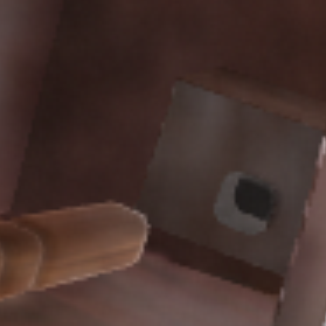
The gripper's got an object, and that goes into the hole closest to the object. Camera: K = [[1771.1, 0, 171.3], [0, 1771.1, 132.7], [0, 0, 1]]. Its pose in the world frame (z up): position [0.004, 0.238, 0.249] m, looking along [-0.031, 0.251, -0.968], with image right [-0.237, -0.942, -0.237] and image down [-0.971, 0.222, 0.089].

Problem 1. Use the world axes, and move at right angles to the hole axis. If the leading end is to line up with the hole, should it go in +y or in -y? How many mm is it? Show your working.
Move right ≈ 8.8 mm, along [-0.24, -0.97, 0.00]
Move down in the image ≈ 0.2 mm, along [-0.97, 0.24, 0.00]
y: 8.8 × -0.97 + 0.2 × 0.24 = -8.5 mm
=> -y, 8.5 mm
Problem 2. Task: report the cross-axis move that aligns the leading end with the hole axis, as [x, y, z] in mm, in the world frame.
[-2.3, -8.5, 0.0]
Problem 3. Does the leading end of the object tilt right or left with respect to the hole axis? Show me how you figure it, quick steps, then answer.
Leading end at (121, 233)
30 mm back along its center line: (7, 257)
If it were straight, that would be at (46, 274)
The difference has a component of 39.5 px left
At about 9.0 px/mm, that's 39.5 / 9.0 = 4.4 mm
Its rear end leans asin(4.4 / 30) = 8° that way, so its leading end points right
=> Right
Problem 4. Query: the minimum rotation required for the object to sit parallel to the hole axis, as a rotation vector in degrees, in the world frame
[7, -5, 0]
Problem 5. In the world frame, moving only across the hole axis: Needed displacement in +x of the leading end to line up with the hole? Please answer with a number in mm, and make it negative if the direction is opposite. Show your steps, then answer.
Move right ≈ 8.8 mm, along [-0.24, -0.97, 0.00]
Move down in the image ≈ 0.2 mm, along [-0.97, 0.24, 0.00]
x: 8.8 × -0.24 + 0.2 × -0.97 = -2.3 mm
=> -2.3
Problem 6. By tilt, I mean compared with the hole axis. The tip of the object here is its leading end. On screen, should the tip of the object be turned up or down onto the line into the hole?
up
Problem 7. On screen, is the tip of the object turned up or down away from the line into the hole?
down
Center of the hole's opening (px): (244, 203)
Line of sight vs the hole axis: 14 degrees
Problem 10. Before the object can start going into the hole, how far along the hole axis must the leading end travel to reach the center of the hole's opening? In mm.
Can't tell exactly from nearly end-on: roughly 12 to 37 mm. A side view would help.
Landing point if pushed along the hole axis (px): (183, 200)
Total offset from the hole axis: 8.8 mm
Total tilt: 9 degrees
